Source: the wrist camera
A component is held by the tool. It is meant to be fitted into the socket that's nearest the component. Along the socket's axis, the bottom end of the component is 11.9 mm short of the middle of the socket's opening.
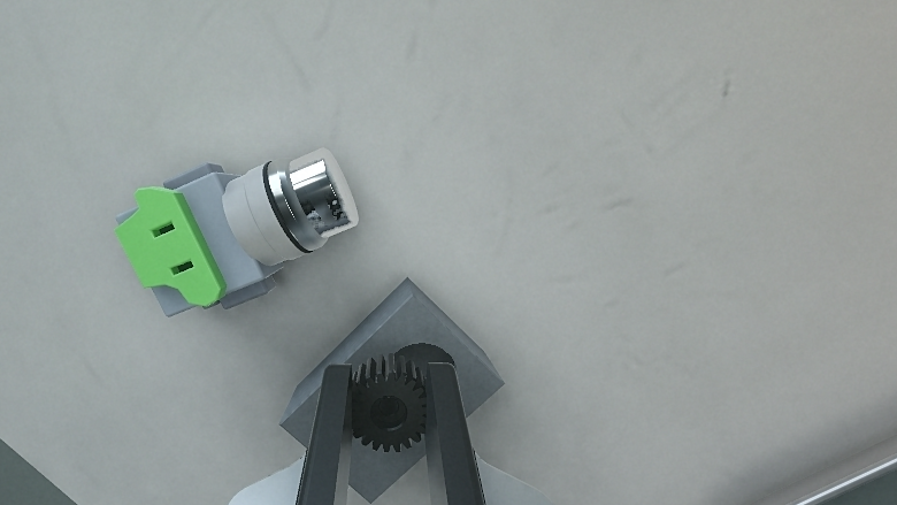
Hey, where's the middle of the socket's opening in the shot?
[421, 378]

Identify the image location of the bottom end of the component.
[388, 390]

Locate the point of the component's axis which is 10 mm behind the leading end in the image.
[388, 409]

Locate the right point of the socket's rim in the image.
[458, 374]

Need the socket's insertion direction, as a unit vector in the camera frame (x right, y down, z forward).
[0.01, -0.16, 0.99]

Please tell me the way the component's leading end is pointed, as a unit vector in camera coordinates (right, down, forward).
[0.02, -0.11, 0.99]

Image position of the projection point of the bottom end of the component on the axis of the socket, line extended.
[425, 399]

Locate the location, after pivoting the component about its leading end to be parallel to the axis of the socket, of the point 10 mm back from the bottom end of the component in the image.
[389, 410]

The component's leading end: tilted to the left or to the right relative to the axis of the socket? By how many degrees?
0°

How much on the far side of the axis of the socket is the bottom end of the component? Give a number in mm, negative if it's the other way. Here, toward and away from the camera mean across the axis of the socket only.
-3.9

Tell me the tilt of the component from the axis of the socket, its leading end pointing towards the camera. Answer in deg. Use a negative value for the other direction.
-2

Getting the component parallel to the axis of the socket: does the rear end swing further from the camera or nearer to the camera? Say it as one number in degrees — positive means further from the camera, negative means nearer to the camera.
+2

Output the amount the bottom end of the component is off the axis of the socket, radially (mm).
10.6
